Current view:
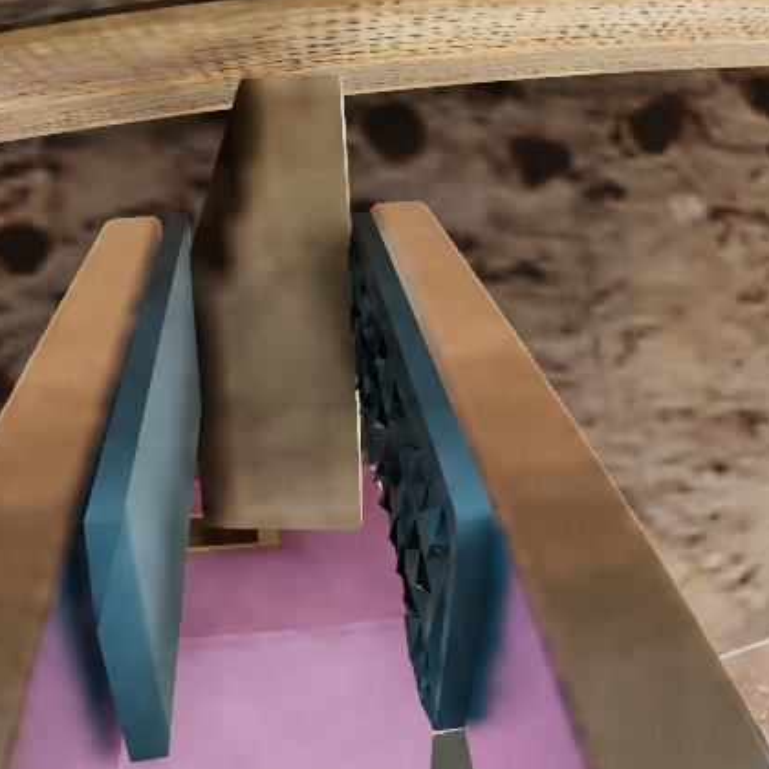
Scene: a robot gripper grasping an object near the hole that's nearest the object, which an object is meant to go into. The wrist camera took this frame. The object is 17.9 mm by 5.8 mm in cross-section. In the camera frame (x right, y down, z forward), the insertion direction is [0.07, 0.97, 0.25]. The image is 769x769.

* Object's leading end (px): (284, 517)
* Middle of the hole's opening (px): (179, 533)
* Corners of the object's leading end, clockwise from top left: (213, 505), (362, 505), (361, 529), (203, 528)
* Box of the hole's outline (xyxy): [99, 512, 259, 553]
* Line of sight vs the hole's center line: 60°
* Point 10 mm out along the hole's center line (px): (171, 462)
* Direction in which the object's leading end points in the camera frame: [0.06, 0.97, 0.24]
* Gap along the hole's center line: 5.1 mm
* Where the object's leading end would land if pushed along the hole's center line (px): (286, 554)
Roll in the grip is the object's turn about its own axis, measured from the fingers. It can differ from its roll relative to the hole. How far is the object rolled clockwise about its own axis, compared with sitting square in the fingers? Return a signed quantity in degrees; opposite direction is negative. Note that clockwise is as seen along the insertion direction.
8
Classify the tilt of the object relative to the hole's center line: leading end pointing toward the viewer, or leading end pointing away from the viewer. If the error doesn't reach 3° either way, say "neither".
neither
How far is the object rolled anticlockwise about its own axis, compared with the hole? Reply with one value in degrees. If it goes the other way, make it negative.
-11
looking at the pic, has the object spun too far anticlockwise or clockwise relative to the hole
clockwise
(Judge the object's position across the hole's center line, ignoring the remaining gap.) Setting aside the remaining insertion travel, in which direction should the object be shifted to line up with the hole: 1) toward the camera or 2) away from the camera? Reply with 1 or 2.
2
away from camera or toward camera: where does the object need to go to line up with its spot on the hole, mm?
away from camera, 7.5 mm
